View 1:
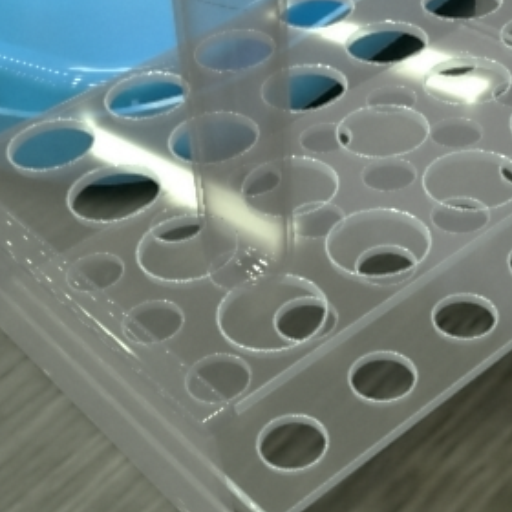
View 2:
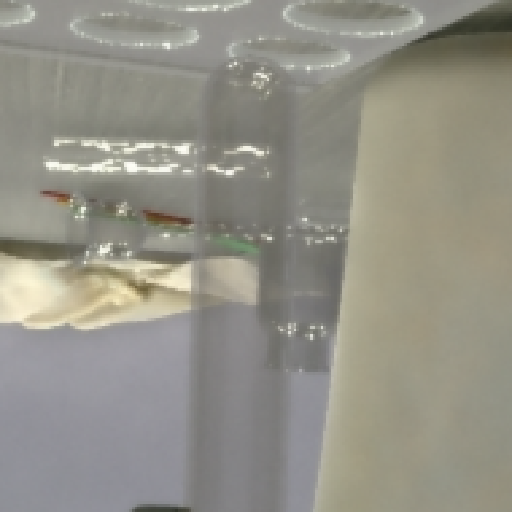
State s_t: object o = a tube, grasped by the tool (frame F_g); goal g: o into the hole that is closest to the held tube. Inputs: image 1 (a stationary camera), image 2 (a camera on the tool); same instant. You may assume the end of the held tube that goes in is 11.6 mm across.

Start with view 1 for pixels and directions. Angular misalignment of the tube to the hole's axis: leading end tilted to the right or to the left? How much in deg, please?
4 degrees left

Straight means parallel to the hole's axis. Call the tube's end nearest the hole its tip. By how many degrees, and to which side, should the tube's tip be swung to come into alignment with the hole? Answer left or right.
4 degrees, right

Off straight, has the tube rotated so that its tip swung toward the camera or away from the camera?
Toward the camera

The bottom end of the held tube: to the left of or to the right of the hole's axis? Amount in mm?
2 mm left

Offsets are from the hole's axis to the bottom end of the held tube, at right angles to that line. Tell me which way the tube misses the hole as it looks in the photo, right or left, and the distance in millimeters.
Left, 2 millimeters

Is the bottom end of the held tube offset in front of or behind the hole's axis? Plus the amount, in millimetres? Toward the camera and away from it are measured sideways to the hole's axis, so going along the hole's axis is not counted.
4 mm behind

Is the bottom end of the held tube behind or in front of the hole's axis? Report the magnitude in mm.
4 mm behind

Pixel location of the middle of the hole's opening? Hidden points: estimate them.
(272, 310)

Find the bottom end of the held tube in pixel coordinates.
(251, 284)

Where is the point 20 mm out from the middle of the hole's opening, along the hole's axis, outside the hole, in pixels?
(251, 180)

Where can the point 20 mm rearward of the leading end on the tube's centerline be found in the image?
(240, 148)

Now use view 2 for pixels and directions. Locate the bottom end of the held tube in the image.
(251, 57)

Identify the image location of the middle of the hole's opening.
(289, 55)

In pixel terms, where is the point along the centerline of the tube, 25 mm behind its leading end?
(243, 271)

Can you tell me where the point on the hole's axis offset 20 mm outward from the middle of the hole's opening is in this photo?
(277, 225)

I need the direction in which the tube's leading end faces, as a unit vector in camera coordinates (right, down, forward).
[0.04, -1.00, 0.09]

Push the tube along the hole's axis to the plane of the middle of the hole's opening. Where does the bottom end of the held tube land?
(252, 48)

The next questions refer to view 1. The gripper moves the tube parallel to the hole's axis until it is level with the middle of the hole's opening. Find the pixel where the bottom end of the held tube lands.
(252, 290)

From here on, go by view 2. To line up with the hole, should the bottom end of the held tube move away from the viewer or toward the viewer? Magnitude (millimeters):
2 mm away

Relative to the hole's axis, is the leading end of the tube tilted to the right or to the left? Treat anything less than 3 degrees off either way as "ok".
ok

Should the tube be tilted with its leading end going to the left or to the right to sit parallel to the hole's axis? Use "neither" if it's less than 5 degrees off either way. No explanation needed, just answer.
neither
